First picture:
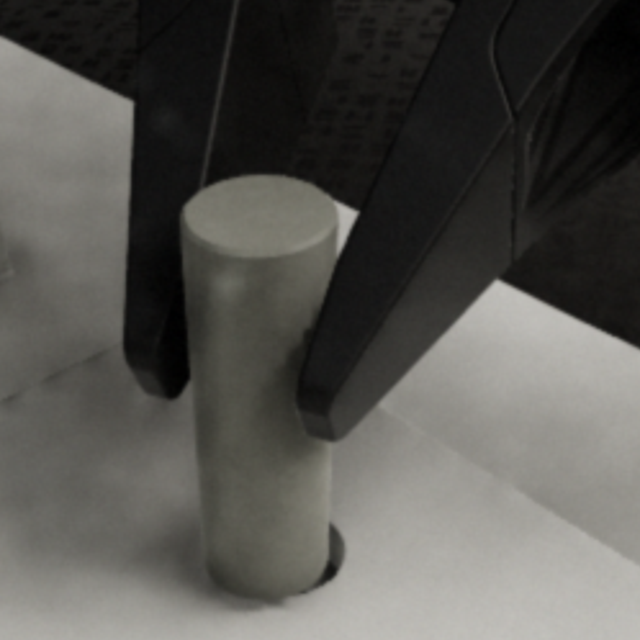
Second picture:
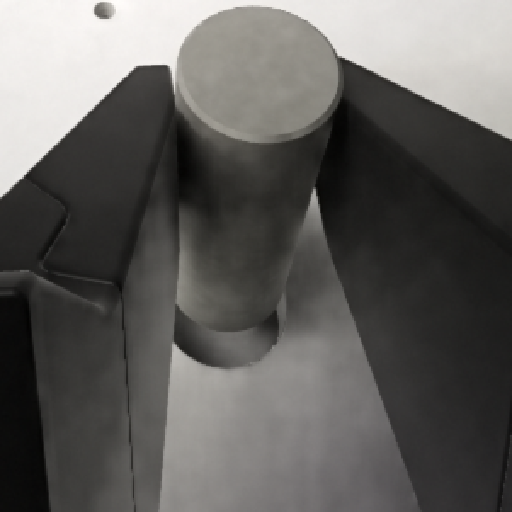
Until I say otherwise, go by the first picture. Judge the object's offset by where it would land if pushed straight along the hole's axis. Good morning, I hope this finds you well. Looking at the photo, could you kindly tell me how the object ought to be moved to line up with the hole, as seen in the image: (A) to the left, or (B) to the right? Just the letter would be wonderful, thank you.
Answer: B
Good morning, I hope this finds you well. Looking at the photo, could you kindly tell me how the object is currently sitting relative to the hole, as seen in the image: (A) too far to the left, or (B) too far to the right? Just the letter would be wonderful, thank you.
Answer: A
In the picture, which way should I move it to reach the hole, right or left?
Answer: right
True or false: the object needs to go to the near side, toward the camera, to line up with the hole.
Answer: False
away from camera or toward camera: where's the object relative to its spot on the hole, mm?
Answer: toward camera, 2.9 mm
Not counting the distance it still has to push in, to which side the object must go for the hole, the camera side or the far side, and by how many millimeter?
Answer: To the far side, 2.9 mm.
